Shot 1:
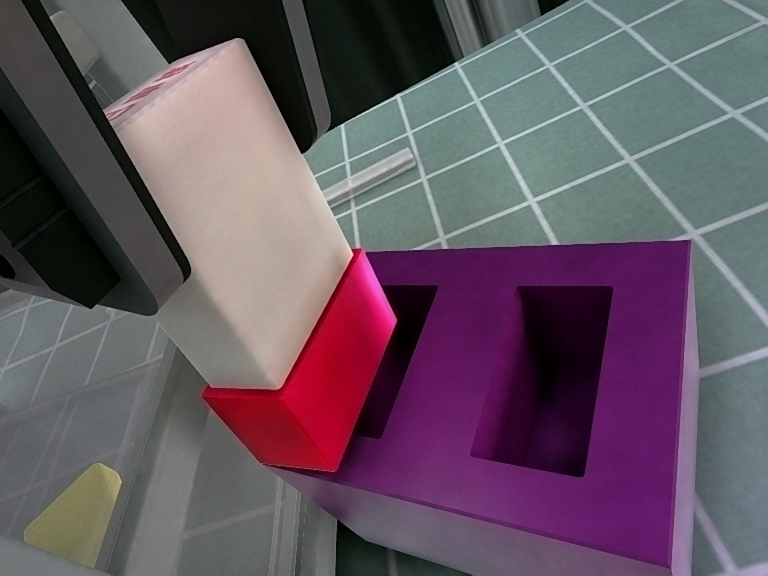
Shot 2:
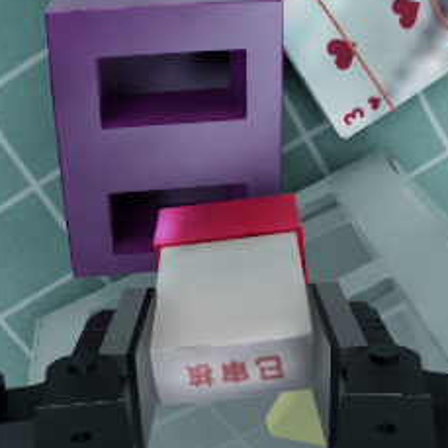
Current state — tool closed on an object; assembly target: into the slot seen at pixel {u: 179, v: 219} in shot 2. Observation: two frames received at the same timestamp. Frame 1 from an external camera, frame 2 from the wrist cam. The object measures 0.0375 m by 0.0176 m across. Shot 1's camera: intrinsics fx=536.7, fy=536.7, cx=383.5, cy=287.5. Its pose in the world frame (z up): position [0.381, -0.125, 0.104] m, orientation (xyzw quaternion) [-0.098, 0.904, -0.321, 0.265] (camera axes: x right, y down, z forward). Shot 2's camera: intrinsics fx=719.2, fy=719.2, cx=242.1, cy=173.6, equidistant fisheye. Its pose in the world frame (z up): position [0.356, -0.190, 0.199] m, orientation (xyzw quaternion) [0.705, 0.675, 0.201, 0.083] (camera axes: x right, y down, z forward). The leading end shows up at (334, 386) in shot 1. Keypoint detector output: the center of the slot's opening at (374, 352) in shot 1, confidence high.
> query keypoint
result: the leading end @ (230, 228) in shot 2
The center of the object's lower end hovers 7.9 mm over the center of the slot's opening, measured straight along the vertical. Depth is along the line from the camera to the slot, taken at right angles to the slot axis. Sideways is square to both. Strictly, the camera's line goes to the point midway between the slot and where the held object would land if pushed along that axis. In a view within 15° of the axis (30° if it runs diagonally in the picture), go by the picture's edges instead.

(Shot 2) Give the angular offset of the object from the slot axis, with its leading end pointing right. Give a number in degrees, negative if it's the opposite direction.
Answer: 8
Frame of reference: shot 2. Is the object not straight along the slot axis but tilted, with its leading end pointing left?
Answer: No
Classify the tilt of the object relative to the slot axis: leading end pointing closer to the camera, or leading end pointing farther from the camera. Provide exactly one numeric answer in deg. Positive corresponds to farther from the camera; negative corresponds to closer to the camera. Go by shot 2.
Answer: 2
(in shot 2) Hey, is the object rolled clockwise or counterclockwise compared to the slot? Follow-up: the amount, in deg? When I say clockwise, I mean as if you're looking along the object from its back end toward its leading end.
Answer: 7 degrees counterclockwise
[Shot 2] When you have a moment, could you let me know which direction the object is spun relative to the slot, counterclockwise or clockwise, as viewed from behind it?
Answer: Counterclockwise
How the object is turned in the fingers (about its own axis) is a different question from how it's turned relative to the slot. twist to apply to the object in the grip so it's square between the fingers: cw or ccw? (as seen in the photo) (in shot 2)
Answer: cw
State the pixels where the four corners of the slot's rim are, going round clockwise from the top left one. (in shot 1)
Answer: (370, 285), (439, 285), (380, 439), (304, 425)
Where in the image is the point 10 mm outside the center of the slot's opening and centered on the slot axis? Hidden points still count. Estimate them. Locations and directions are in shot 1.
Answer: (354, 326)
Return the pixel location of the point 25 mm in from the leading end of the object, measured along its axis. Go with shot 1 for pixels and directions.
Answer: (277, 298)
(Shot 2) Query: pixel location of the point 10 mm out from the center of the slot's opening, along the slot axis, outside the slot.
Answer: (182, 235)
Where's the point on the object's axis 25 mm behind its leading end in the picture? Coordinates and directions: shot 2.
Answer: (231, 274)
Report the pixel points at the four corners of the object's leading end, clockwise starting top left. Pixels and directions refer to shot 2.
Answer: (159, 208), (294, 191), (300, 247), (169, 263)
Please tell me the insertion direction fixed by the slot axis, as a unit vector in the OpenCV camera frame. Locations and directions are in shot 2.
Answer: [-0.17, -0.39, 0.91]
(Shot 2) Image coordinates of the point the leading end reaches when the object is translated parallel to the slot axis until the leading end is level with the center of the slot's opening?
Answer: (226, 216)
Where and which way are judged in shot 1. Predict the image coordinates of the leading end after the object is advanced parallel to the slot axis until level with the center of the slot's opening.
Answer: (351, 405)
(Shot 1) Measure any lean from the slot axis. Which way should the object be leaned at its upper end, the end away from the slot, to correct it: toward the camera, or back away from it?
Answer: Toward the camera
